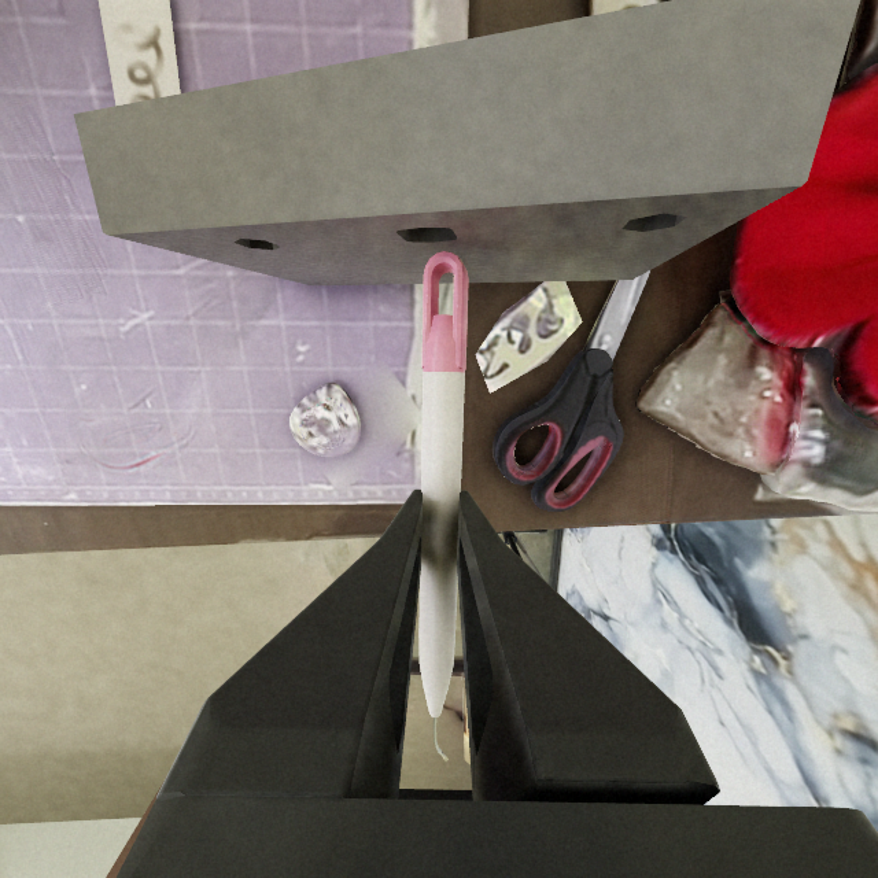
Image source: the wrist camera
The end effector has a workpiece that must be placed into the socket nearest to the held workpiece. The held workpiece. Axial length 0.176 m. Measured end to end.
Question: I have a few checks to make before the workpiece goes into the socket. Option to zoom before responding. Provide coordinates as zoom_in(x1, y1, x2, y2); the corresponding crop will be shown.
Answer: zoom_in(360, 160, 630, 430)
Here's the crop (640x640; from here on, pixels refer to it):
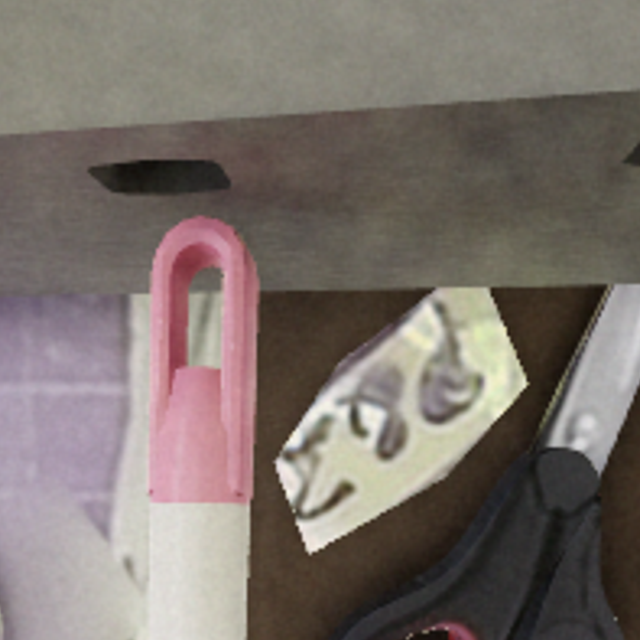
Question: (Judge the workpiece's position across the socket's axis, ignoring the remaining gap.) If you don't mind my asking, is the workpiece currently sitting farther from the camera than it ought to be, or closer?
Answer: farther
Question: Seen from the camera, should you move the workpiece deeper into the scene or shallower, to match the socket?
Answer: Shallower
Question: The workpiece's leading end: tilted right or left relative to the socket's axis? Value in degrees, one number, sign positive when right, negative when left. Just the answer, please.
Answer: 0
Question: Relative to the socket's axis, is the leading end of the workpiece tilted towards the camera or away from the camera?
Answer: Away
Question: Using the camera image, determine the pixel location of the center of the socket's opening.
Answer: (161, 178)
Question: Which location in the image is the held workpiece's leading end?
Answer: (207, 224)
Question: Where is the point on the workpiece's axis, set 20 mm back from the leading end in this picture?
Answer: (202, 398)
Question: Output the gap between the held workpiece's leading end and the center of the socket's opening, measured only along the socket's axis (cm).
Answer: 0.32
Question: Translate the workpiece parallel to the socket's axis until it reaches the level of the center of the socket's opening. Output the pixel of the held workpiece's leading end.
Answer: (207, 194)
